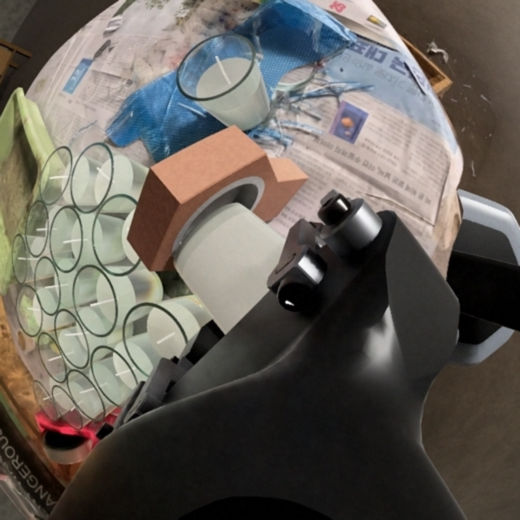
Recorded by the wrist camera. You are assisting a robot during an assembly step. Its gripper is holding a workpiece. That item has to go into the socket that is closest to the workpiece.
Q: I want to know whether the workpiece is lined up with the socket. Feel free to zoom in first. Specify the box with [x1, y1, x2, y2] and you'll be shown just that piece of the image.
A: [100, 140, 280, 320]
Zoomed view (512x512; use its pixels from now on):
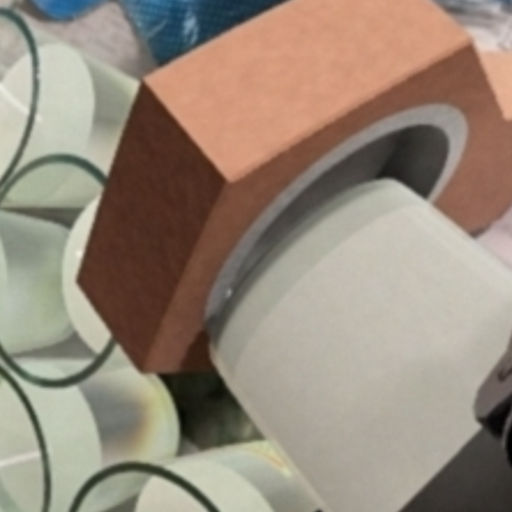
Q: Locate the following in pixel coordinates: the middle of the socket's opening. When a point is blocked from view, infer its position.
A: (342, 232)
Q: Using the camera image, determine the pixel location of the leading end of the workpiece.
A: (306, 271)
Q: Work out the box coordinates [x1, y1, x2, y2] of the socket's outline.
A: [226, 124, 449, 329]
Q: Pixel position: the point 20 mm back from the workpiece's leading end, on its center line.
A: (371, 341)
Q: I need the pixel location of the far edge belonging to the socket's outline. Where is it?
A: (366, 265)
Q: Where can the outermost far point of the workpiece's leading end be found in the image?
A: (331, 295)
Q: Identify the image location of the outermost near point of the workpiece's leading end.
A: (270, 239)
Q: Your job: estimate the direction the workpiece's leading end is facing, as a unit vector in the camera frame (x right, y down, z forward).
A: [-0.69, -0.71, 0.12]
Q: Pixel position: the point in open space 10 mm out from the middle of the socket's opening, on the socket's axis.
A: (373, 266)
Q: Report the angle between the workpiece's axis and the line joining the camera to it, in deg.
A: 71.8
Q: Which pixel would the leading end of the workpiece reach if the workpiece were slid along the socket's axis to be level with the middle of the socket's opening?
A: (299, 264)
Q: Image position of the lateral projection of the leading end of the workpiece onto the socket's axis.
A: (349, 239)
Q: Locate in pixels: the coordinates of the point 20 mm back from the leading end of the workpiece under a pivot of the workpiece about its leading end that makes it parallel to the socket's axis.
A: (368, 343)
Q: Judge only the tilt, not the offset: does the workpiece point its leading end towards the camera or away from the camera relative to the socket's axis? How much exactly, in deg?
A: 1.2° towards
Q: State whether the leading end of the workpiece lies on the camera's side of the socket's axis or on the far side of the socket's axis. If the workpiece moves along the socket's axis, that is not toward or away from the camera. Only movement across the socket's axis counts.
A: camera's side
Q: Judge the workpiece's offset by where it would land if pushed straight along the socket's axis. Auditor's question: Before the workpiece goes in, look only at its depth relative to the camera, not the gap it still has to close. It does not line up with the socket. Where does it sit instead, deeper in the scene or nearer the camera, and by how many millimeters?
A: Nearer the camera, 3 mm
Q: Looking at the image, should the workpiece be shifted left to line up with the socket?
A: No
